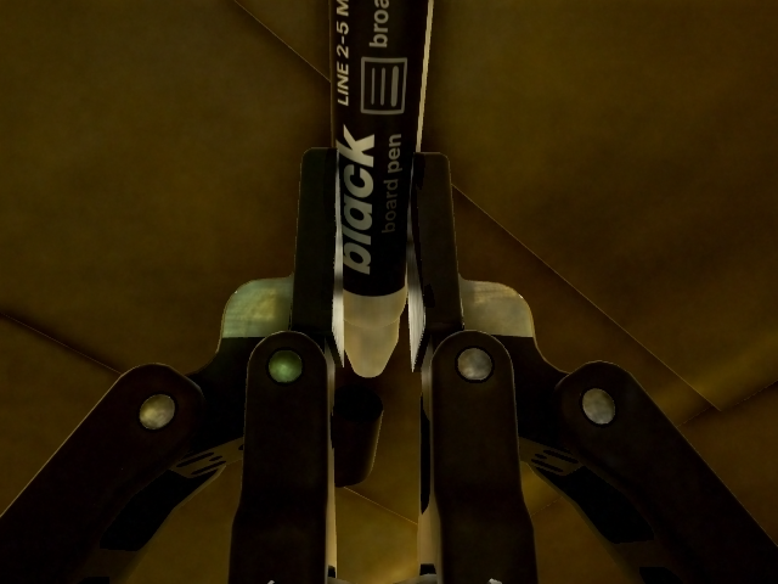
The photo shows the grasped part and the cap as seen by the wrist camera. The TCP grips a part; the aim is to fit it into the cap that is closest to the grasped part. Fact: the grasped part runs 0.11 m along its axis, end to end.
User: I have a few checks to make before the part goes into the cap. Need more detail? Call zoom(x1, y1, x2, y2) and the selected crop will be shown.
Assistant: zoom(220, 210, 500, 490)
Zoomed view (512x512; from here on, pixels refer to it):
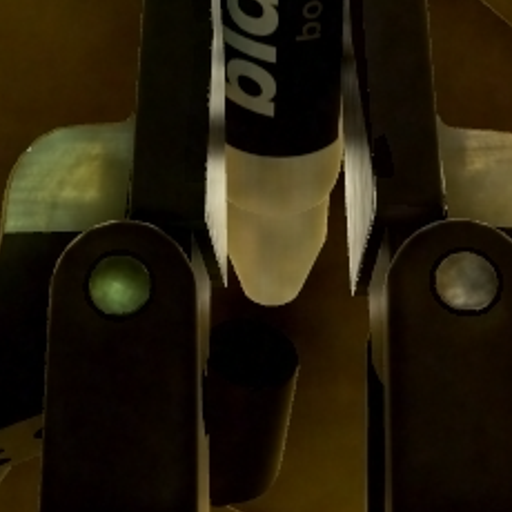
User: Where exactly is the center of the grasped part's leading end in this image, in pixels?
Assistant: (271, 286)
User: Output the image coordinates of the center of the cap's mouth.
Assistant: (250, 353)
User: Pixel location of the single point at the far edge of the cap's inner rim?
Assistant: (258, 322)
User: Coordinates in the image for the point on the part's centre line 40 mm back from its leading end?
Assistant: (280, 38)
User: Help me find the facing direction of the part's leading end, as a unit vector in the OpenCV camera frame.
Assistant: [-0.05, 0.82, 0.57]
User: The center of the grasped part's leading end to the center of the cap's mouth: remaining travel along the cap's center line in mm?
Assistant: 15.8 mm
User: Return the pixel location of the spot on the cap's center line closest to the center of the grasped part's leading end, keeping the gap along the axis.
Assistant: (271, 275)
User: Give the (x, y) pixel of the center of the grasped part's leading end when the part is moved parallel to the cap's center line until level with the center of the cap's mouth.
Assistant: (250, 365)
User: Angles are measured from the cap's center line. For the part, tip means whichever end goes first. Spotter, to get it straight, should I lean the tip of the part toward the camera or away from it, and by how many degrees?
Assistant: Toward the camera, 4°
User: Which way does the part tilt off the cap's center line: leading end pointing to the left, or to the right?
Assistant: Right
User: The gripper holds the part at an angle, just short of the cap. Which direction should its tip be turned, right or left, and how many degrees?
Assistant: Left, 10 degrees
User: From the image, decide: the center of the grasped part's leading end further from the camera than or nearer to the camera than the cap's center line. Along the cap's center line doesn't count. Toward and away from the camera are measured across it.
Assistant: Nearer
